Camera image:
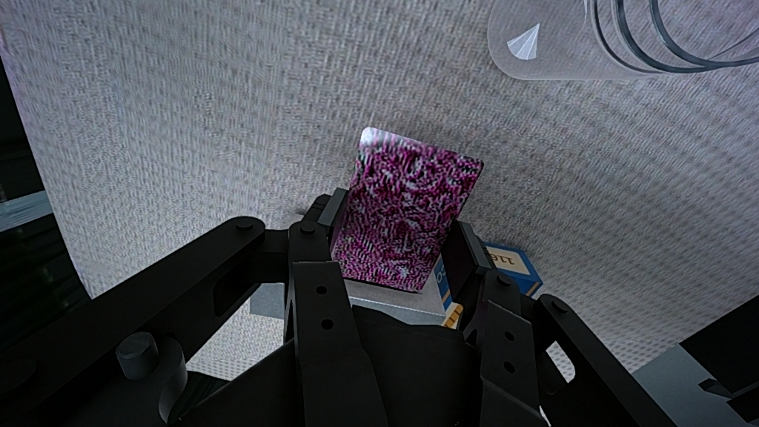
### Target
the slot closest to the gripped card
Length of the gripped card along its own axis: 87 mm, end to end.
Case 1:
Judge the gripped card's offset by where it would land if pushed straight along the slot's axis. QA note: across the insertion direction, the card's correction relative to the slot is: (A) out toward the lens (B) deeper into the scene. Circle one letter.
B

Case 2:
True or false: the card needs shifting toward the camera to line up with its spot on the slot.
False
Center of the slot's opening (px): [375, 283]
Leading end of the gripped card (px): [376, 283]
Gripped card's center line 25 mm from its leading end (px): [387, 251]
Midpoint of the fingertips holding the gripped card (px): [398, 223]
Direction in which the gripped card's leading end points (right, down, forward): [-0.26, 0.84, 0.47]
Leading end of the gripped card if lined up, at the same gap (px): [378, 274]
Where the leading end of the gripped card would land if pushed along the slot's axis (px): [372, 292]
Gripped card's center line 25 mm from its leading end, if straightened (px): [388, 251]
